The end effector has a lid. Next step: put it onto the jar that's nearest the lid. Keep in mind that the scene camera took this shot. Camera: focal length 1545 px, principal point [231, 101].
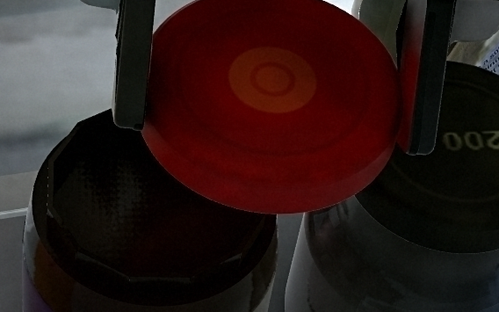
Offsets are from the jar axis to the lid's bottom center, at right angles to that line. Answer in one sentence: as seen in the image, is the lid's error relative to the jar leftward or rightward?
Its error is rightward.
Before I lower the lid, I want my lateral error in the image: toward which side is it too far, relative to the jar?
The right.
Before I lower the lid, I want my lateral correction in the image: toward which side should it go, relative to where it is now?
The left.
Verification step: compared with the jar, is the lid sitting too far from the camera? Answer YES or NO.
YES
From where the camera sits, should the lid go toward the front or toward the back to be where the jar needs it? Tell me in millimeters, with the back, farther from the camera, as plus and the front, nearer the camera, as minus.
-4 mm
